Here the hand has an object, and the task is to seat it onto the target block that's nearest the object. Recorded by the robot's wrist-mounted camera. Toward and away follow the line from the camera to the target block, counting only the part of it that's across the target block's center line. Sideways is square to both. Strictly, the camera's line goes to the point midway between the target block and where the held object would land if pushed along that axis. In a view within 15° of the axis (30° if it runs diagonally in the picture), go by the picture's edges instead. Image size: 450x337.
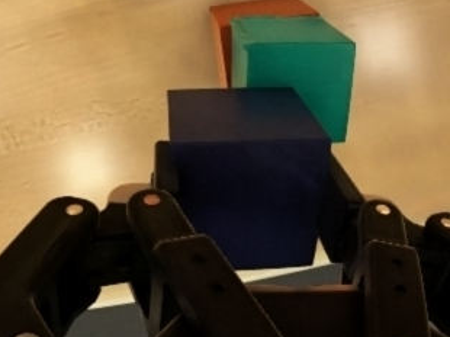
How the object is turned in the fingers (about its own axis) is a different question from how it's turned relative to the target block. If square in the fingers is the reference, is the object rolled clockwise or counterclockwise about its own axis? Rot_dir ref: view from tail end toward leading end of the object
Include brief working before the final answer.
Across its leading end, its midline runs from [169, 146] to [289, 143]
Square in the fingers, that would run from [169, 141] to [288, 148]
So it's rolled about 6° counterclockwise
=> counterclockwise
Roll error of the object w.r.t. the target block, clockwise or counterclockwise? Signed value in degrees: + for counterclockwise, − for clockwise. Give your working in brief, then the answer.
Across its leading end, its midline runs from [169, 146] to [289, 143]
Matched to the target block, that would run from [169, 147] to [289, 142]
So it's rolled about 1° clockwise
=> -1
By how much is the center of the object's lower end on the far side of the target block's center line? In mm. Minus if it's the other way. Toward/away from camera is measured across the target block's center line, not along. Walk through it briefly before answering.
Leading end at [230, 144], target block at [298, 95]
Gap along the axis ≈ 1.9 mm
Pushed straight on, it lands at [229, 142]
Its miss has a component of 13.9 px to the far side
Scale that way ≈ 2.23 px/mm
Offset = 13.9 / 2.23 = 6.2 mm
=> +6.2
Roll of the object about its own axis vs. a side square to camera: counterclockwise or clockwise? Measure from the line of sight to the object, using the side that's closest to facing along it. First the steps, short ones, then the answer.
Across its leading end, its midline runs from [169, 146] to [289, 143]
Square to the camera, that would run from [172, 161] to [288, 128]
So it's rolled about 16° clockwise
=> clockwise
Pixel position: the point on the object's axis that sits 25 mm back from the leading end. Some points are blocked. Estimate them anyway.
[238, 174]
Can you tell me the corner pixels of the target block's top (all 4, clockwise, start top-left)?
[242, 42], [357, 42], [346, 143], [241, 148]
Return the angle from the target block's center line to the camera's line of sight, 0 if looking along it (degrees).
26°
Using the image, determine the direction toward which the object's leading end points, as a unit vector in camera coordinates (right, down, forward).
[0.02, -0.47, 0.88]
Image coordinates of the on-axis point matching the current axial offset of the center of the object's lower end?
[299, 97]
